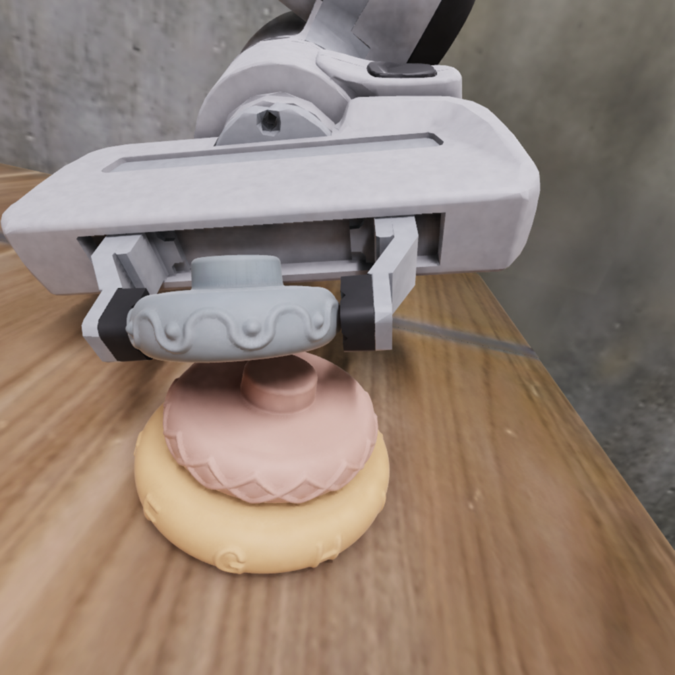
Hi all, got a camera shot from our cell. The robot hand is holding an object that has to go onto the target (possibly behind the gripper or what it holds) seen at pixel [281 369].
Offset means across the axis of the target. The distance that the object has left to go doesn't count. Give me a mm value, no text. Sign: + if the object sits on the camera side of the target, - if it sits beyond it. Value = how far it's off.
10

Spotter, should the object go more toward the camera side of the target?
No

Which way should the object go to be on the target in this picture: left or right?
right

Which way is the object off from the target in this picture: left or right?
left

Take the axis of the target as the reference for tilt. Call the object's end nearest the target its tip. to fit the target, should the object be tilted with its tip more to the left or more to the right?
left

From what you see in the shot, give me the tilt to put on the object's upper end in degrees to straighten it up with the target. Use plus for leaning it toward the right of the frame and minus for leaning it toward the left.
11°

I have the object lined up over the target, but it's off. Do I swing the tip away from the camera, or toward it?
Away from the camera.

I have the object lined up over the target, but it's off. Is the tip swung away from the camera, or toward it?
Toward the camera.

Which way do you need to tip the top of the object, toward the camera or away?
toward
